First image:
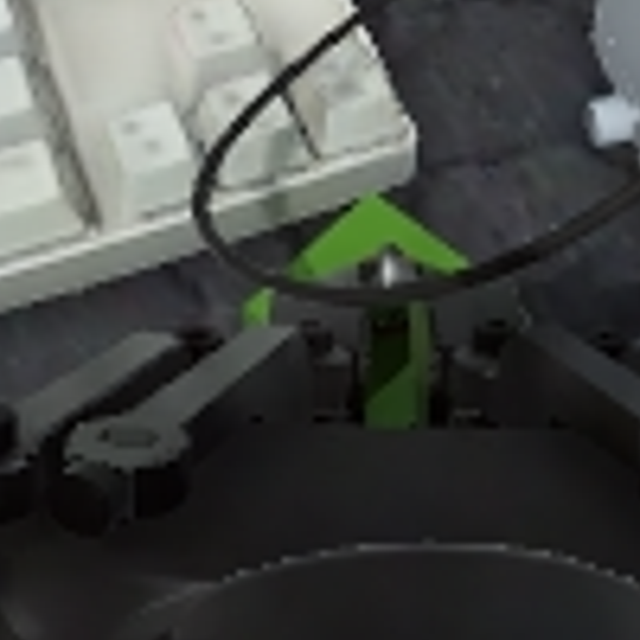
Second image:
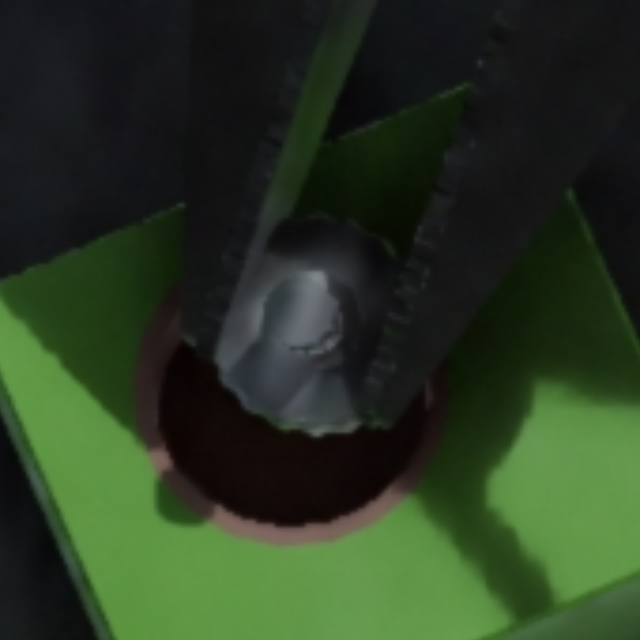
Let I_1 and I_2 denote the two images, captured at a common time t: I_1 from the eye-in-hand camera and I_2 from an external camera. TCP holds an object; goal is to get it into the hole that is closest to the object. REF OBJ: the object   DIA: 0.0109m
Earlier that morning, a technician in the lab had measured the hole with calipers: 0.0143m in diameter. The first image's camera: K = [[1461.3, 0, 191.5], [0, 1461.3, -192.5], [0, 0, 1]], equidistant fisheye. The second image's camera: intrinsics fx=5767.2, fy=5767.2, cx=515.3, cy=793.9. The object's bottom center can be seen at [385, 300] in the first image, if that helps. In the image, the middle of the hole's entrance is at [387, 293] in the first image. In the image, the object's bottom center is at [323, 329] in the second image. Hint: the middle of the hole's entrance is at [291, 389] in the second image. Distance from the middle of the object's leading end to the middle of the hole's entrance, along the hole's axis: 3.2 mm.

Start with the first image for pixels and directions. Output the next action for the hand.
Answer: Tilt the object's rear end 9.0° toward the camera, pivoting on its bottom. Move the object 3 mm away from the camera. Then push it straight in.
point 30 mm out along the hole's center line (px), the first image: [392, 197]
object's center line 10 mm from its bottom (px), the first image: [389, 262]
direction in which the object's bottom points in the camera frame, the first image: [0.04, 0.84, 0.55]
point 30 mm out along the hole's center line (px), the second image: [286, 270]
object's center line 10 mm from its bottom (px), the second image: [303, 316]
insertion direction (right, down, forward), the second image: [-0.03, 0.11, 0.99]
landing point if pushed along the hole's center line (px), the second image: [323, 341]
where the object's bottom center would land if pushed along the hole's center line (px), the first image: [385, 309]
